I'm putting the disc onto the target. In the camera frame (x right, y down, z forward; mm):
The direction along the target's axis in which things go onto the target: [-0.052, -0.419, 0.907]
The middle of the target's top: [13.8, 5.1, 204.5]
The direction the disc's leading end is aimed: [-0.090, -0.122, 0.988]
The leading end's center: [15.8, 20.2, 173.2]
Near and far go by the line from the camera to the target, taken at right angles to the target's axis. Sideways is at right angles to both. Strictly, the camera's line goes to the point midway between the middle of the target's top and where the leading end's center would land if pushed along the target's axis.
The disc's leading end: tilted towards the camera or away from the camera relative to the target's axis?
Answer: Away
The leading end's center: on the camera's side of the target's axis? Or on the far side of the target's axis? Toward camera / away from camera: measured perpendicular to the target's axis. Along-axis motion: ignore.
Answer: Far side
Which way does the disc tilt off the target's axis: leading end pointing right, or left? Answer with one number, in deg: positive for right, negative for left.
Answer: -7
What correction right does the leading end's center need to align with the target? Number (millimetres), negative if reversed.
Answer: 0
